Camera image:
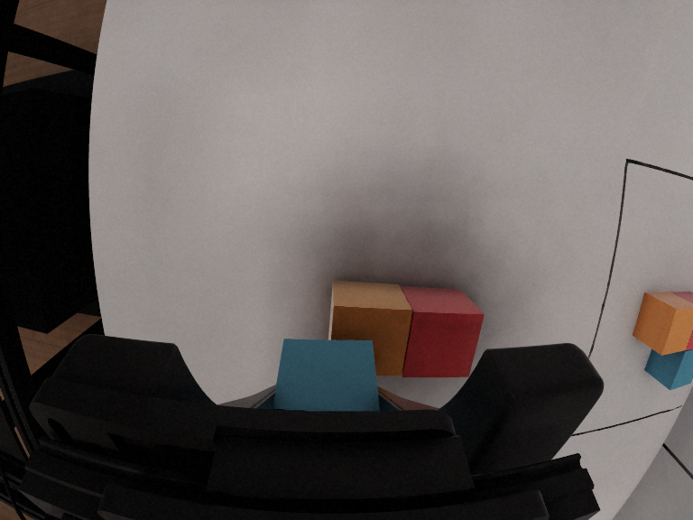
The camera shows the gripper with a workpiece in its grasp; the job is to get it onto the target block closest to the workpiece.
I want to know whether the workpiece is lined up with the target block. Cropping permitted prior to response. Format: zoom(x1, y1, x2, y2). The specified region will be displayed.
zoom(170, 220, 460, 510)
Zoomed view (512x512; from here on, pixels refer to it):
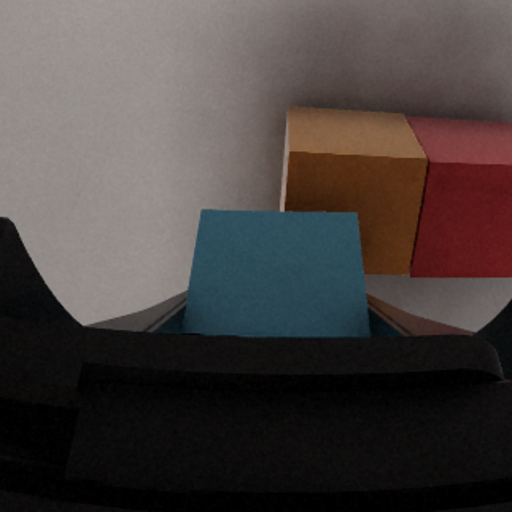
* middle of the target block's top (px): x=351, y=217
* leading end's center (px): x=278, y=264
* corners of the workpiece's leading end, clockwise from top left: x=201, y=208, x=357, y=211, x=346, y=309, x=211, y=307
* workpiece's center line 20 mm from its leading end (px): x=277, y=321
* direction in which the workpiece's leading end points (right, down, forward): [-0.02, -0.49, 0.87]
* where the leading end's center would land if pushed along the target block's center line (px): x=279, y=236
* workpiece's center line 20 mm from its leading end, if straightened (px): x=278, y=307
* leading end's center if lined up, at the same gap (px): x=357, y=244
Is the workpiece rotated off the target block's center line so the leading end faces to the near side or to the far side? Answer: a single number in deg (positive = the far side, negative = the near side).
-14
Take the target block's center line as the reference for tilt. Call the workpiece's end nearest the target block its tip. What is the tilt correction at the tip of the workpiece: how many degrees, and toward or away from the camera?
14° away from the camera
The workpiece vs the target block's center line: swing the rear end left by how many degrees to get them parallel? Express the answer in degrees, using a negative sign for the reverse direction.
-2
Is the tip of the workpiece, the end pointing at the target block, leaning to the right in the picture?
Yes
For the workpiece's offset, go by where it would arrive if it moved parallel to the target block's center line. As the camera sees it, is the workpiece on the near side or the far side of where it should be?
the far side
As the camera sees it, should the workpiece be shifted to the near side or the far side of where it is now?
the near side
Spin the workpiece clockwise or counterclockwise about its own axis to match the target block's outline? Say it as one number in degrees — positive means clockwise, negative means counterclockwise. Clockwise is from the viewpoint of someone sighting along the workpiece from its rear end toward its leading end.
4
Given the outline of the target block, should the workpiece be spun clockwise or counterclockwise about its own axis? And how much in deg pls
clockwise, 4 degrees
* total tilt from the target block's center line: 14 degrees
